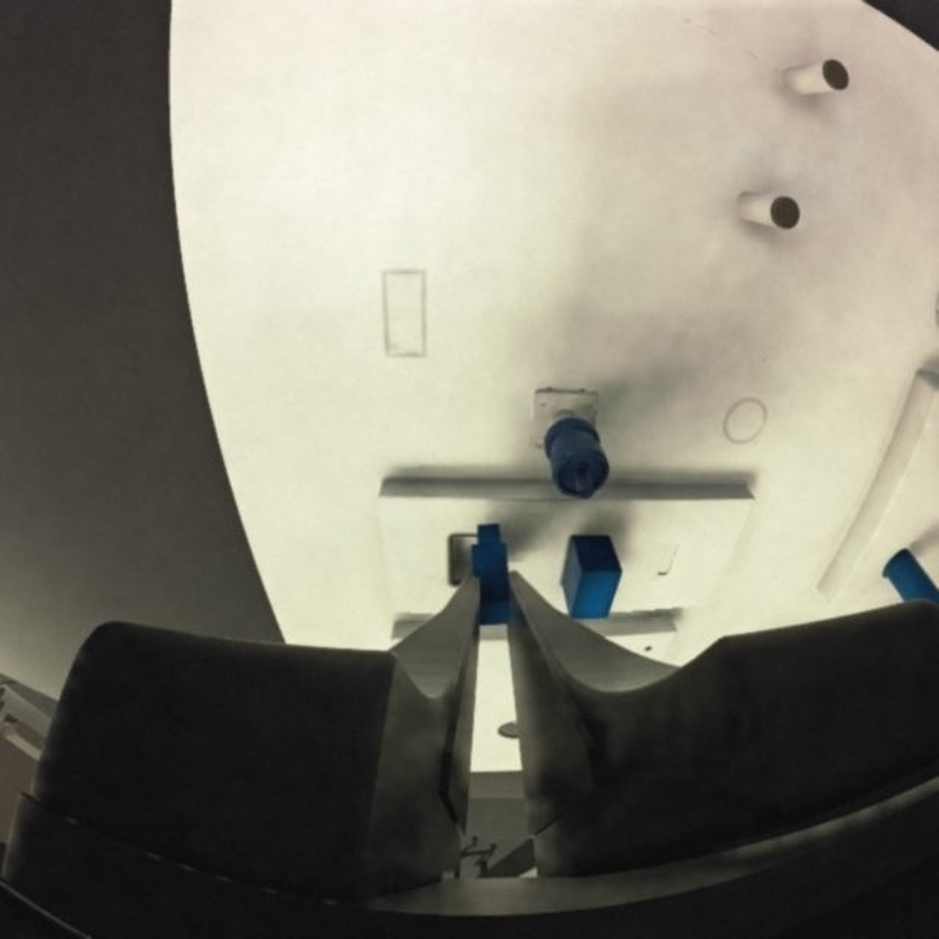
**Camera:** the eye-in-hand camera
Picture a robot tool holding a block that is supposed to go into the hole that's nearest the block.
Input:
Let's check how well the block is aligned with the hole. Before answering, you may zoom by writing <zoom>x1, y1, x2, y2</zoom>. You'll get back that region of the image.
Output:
<zoom>390, 480, 600, 690</zoom>
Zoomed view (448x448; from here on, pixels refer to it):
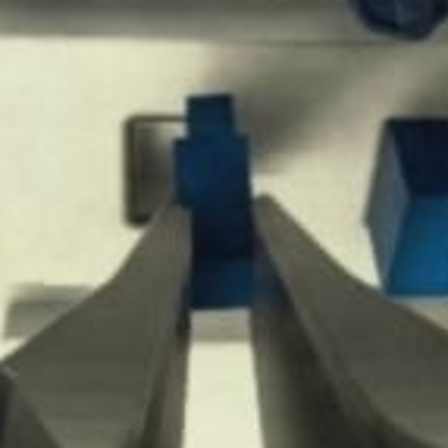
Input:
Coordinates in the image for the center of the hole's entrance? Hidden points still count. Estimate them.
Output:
(164, 175)
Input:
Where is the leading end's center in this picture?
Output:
(215, 143)
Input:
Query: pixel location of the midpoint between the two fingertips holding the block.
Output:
(215, 216)
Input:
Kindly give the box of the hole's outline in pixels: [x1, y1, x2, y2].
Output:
[133, 122, 196, 223]
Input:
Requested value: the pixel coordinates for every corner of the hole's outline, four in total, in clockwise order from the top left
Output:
(133, 122), (196, 123), (191, 223), (134, 222)
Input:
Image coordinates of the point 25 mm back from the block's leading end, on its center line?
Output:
(220, 280)
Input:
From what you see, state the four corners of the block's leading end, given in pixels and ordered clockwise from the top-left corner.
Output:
(185, 96), (232, 91), (242, 186), (198, 190)
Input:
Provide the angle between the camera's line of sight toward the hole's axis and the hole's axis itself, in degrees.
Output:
44°
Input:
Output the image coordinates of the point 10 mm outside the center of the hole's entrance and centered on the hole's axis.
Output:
(164, 226)
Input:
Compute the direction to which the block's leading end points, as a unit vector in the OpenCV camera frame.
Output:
[0.01, -0.54, 0.84]
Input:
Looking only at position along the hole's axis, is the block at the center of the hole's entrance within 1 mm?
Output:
Yes
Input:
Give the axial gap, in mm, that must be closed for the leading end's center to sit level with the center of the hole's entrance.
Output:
0 mm
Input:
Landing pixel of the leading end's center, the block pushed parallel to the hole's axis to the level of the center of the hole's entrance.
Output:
(215, 141)
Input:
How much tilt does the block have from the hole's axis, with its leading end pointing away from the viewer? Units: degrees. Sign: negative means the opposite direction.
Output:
+1
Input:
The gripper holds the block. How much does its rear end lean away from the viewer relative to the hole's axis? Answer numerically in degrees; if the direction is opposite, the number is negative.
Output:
-1
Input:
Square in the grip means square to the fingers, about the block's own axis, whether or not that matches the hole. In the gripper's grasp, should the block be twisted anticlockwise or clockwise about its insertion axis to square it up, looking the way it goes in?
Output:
Clockwise
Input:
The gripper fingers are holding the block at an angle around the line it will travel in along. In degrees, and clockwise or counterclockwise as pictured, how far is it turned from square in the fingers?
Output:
6 degrees, counterclockwise
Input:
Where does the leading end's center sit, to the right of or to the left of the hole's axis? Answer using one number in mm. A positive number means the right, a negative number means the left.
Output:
+7
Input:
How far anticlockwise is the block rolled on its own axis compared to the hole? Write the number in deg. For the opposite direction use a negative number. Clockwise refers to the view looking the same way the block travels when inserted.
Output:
+8
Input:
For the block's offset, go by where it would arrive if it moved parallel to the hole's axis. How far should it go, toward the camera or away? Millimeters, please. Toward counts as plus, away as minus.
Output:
-6 mm
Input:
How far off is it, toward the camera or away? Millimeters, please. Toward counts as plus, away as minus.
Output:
+6 mm
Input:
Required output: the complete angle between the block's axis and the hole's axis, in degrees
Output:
1°
